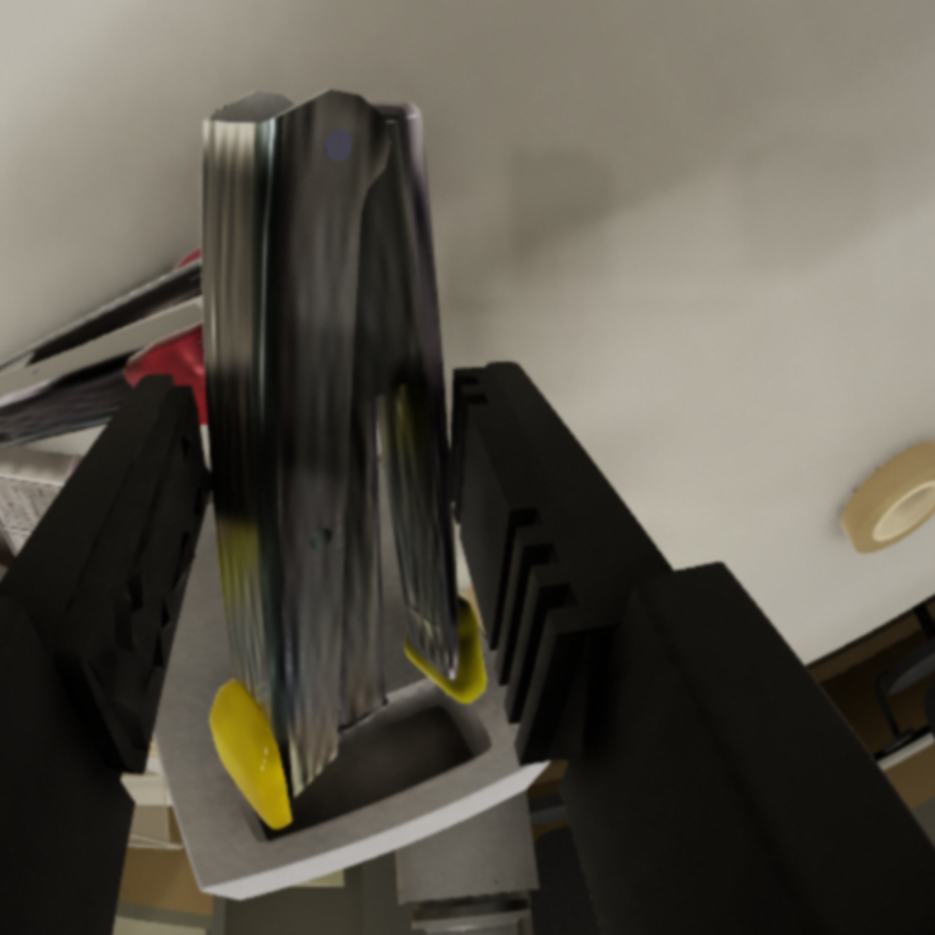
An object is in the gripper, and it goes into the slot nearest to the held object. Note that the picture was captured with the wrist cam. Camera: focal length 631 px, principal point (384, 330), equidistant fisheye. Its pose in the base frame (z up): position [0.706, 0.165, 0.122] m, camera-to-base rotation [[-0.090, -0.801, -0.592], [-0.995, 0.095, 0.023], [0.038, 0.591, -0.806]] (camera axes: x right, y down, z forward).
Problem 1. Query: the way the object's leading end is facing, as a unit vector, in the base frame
[-0.97, 0.08, 0.23]

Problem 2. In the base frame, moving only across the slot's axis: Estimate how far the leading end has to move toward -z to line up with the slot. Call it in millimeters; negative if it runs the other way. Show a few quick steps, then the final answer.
Move to the right ≈ -0.3 mm, along [-0.08, -0.99, -0.12]
Move further from the camera ≈ -2.5 mm, along [0.01, 0.12, -0.99]
z: -0.3 × -0.12 + -2.5 × -0.99 = 2.5 mm
So: -2.5

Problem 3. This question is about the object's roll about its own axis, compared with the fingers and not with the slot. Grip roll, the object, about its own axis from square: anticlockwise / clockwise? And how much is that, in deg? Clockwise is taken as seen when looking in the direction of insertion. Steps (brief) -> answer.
Across its leading end, its midline runs from (241, 791) to (455, 664)
Square in the fingers, that would run from (224, 729) to (488, 716)
So it's rolled about 33° anticlockwise
So: Anticlockwise, 33°

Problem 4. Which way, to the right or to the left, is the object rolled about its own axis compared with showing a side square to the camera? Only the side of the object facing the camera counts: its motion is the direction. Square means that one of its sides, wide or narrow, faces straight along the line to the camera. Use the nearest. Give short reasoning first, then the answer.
Across its leading end, its midline runs from (241, 791) to (455, 664)
Square to the camera, that would run from (224, 732) to (487, 712)
So it's rolled about 32° to the right
So: Right

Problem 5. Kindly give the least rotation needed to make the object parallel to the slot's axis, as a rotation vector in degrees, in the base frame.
[-1, -13, 0]

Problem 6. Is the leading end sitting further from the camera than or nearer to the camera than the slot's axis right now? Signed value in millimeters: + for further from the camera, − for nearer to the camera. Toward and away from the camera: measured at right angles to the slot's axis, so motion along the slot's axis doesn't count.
2.5

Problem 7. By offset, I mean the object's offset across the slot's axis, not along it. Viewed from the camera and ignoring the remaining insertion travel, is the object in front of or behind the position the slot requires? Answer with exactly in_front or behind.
behind

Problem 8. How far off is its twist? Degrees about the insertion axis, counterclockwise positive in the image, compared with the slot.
+14

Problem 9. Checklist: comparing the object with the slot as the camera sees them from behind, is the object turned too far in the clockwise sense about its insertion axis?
No

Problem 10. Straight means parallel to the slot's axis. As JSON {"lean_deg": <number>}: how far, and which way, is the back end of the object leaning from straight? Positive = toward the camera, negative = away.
{"lean_deg": -13}

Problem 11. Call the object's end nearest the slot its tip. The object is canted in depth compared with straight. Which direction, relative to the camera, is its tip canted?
Toward the camera
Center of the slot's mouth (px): (358, 756)
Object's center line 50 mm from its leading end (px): (337, 495)
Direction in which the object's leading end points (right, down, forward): [0.02, 0.92, 0.39]
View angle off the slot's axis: 15°
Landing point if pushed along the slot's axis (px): (358, 744)
